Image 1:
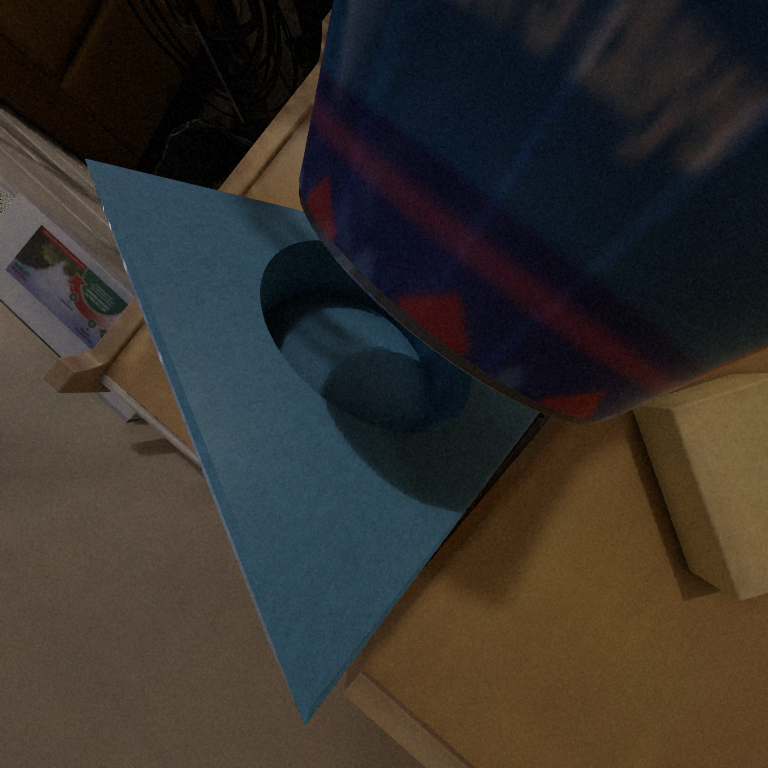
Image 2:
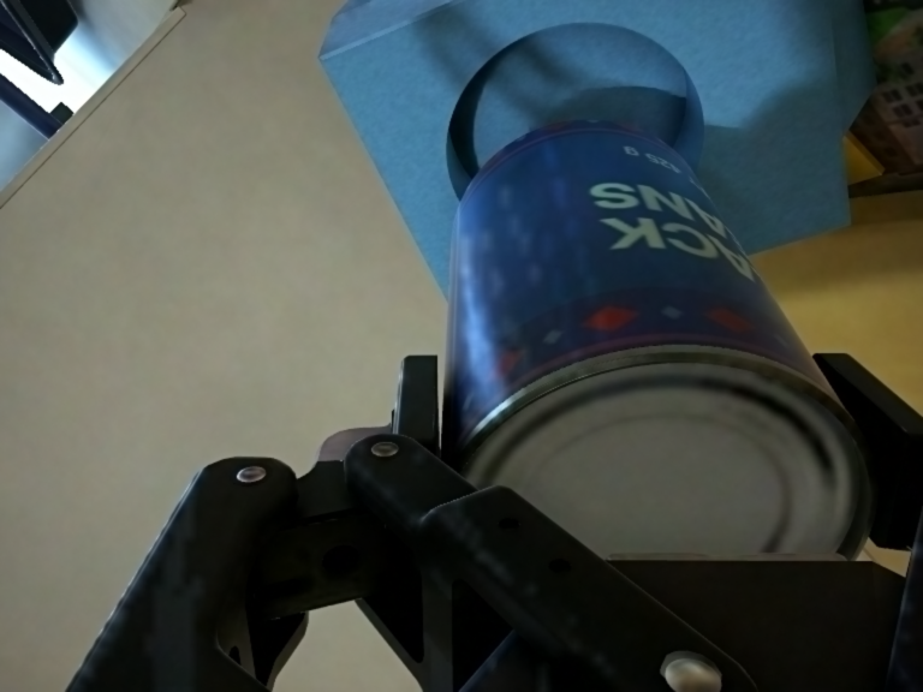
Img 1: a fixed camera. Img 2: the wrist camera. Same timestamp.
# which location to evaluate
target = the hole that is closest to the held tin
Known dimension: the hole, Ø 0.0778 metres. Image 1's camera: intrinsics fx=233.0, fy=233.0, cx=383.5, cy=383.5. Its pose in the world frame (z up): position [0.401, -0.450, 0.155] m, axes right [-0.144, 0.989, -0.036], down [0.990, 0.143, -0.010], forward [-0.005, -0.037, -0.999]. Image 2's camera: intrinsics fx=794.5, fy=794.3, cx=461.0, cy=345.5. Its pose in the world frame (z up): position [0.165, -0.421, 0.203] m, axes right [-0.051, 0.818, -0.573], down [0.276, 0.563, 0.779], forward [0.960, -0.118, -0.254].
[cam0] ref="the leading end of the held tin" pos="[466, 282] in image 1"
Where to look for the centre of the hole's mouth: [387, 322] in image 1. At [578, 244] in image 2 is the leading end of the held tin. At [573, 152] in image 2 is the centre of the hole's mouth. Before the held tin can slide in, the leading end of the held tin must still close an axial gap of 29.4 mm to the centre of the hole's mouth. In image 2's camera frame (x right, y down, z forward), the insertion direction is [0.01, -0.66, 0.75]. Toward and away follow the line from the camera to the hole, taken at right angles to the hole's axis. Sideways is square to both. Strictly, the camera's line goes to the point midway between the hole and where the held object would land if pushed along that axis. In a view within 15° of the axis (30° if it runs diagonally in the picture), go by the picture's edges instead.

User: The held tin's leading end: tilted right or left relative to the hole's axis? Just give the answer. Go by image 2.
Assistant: Left

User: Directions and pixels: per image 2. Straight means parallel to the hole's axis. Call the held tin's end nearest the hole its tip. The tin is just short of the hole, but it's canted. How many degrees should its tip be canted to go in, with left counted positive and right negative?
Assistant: -2°

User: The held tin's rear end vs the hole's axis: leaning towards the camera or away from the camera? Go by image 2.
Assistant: Towards

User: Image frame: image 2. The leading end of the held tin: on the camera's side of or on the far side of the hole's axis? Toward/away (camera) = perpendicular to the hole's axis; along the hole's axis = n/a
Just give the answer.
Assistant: Far side

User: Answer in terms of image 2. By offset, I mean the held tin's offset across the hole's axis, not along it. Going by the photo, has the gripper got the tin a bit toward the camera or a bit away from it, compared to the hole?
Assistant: A bit away from the camera, 13.1 mm.
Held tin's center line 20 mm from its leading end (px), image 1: [547, 178]
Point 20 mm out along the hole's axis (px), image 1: [424, 275]
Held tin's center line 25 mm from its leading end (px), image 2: [589, 286]
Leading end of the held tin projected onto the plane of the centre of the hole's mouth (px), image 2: [568, 191]
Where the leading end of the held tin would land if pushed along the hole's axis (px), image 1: [396, 355]
